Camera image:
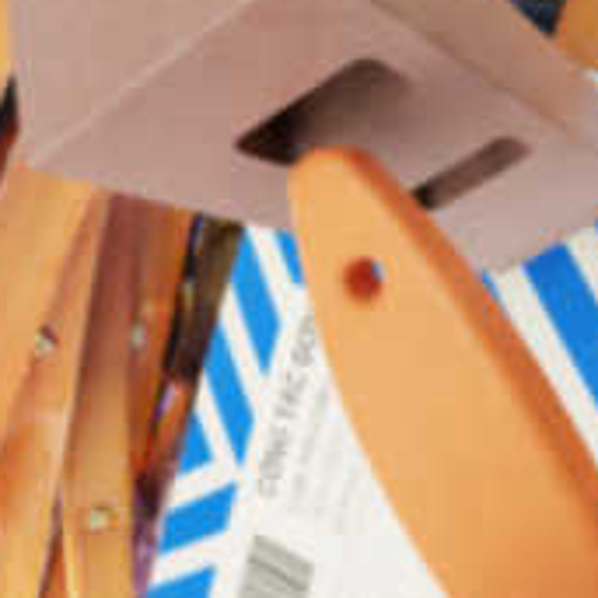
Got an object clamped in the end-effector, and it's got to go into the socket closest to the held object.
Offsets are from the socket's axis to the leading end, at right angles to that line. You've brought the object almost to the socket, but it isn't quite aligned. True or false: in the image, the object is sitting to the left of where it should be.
True
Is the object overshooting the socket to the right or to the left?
left
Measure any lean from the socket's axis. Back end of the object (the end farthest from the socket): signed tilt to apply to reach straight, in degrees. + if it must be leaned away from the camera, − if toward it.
-14°
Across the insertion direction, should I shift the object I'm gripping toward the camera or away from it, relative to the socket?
I should shift it toward the camera.
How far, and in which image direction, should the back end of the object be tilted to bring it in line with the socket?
5° to the left
